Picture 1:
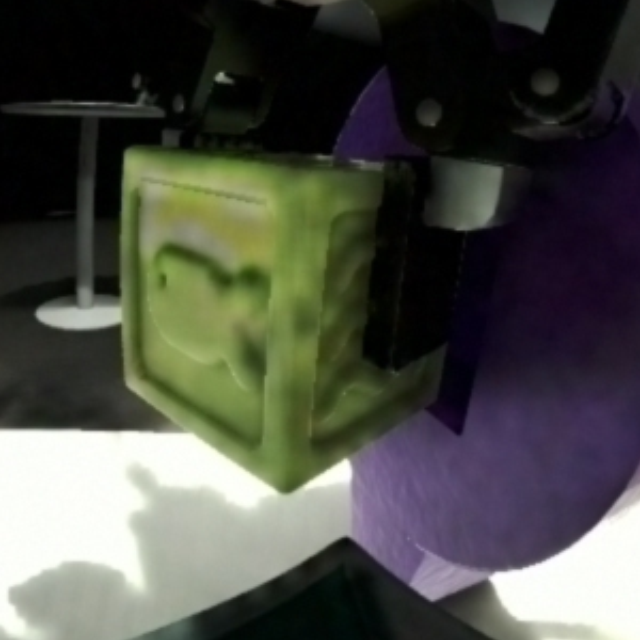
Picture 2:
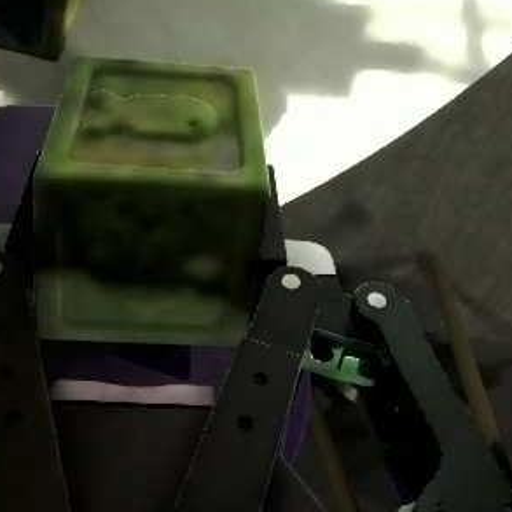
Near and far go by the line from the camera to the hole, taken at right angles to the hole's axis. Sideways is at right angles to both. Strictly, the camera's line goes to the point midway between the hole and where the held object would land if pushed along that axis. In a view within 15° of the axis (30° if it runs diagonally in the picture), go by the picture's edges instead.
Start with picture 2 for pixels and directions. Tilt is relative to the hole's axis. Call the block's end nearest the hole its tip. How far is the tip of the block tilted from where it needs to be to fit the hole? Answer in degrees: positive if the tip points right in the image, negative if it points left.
+23.4°
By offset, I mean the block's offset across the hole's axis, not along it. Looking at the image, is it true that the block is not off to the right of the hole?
No
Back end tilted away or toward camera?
toward
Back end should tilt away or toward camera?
away
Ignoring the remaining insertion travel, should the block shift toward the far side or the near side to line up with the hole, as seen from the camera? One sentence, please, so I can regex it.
It should shift toward the far side.
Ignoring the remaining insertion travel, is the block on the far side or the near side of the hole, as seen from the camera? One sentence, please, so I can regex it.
It is on the near side.
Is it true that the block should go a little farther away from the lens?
Yes
